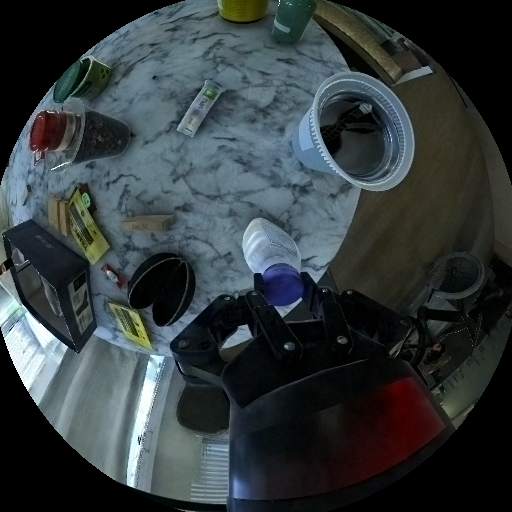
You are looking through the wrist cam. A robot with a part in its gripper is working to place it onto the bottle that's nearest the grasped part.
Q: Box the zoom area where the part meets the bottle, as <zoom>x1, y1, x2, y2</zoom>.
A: <zoom>220, 230, 320, 330</zoom>
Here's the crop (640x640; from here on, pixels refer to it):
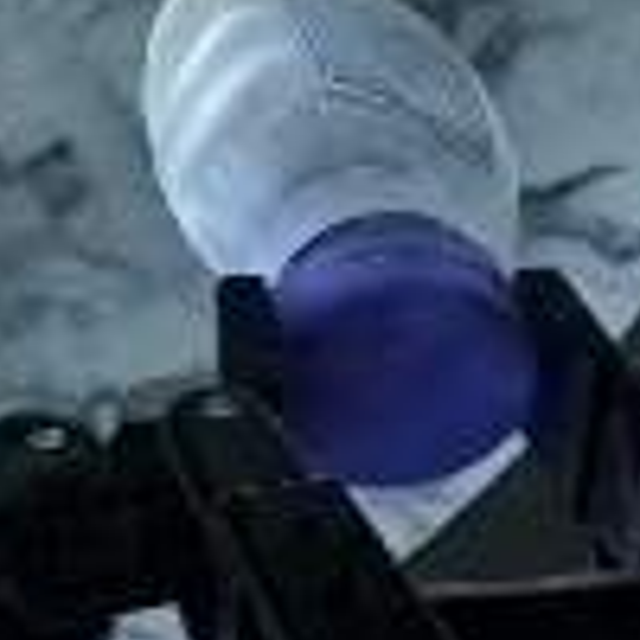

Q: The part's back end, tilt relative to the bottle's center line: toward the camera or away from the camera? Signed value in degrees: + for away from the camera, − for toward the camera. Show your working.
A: If it were straight, the part would be seen about 36° from end-on
It's seen about 43° from end-on
Its back end leans 43 - 36 = 7° away from the camera, so its leading end points toward the camera
So: 7

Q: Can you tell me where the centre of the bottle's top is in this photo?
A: (383, 314)

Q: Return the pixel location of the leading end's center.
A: (388, 330)

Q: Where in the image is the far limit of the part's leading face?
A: (414, 418)

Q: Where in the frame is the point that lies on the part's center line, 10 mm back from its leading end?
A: (398, 378)

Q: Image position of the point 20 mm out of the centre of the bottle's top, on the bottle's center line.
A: (406, 394)

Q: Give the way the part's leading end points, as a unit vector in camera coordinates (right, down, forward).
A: [-0.04, -0.56, 0.83]

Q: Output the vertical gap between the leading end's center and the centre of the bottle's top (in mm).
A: 4.4

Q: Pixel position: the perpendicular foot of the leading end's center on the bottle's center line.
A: (388, 330)

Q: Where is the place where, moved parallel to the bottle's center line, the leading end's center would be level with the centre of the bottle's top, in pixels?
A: (383, 314)
